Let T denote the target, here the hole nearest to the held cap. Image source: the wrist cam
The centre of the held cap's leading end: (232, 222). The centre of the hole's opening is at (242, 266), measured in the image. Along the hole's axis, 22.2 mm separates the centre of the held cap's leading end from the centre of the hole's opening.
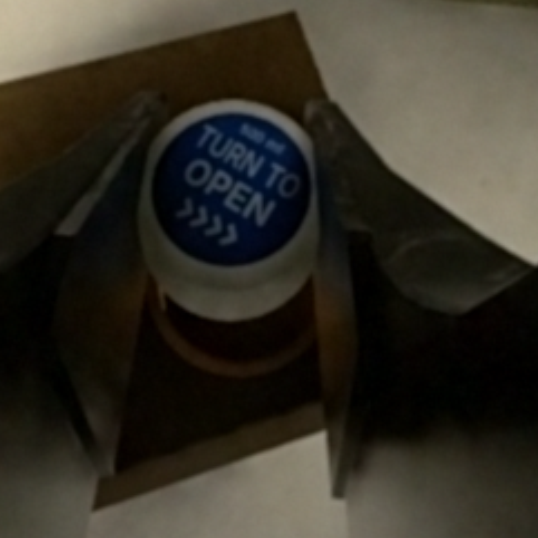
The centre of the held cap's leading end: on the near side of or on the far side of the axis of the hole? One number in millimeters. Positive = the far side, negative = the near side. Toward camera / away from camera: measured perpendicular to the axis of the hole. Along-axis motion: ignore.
-0.3
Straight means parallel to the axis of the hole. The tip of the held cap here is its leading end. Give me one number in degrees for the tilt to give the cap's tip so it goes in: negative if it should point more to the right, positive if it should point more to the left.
-3°
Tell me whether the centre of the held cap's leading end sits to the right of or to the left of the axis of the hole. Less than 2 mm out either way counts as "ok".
ok
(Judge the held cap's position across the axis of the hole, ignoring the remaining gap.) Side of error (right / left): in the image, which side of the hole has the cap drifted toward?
Left
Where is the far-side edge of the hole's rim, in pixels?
(231, 185)
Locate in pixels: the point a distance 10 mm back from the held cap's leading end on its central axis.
(232, 197)
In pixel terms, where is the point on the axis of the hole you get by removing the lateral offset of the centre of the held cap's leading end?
(236, 219)
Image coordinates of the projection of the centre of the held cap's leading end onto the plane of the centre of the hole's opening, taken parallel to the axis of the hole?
(239, 268)
